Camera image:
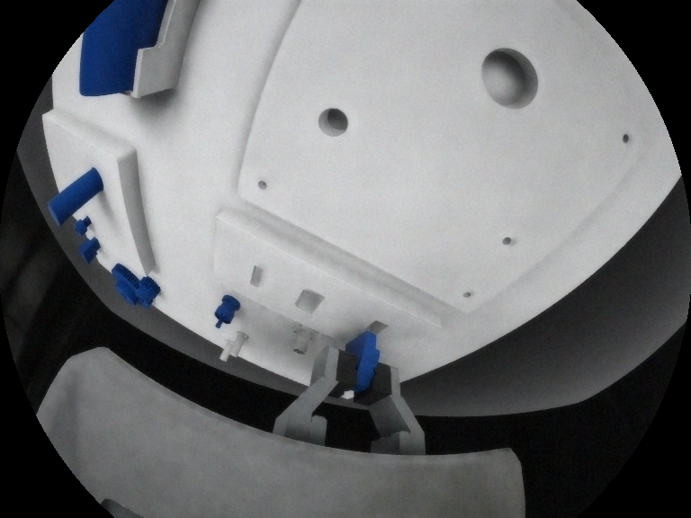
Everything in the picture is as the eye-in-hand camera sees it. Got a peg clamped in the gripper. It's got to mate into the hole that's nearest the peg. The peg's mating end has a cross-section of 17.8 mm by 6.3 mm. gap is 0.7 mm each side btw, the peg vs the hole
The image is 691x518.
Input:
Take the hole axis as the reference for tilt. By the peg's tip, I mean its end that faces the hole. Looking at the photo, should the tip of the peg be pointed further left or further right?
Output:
It should be pointed further right.

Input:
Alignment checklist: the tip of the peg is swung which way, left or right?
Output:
left

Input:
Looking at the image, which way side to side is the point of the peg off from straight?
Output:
Left

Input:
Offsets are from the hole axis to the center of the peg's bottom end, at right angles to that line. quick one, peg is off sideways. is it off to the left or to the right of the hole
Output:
to the left

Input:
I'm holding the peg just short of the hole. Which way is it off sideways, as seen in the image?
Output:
Left.

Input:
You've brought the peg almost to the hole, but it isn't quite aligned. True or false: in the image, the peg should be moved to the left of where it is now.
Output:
False

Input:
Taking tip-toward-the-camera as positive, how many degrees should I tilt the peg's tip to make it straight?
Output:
4 degrees

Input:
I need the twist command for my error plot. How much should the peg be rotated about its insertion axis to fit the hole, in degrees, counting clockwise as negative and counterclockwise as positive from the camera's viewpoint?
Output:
7°

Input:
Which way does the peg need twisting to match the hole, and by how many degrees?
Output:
Counterclockwise, 7°

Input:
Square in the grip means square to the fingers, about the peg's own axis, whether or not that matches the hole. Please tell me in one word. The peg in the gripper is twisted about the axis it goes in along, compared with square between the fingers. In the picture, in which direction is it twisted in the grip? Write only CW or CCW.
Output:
CW

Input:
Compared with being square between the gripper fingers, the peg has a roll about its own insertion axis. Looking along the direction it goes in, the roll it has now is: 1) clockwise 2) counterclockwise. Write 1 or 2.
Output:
1

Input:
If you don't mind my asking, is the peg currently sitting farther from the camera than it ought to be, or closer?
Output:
closer

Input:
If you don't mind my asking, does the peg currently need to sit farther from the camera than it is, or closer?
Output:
farther
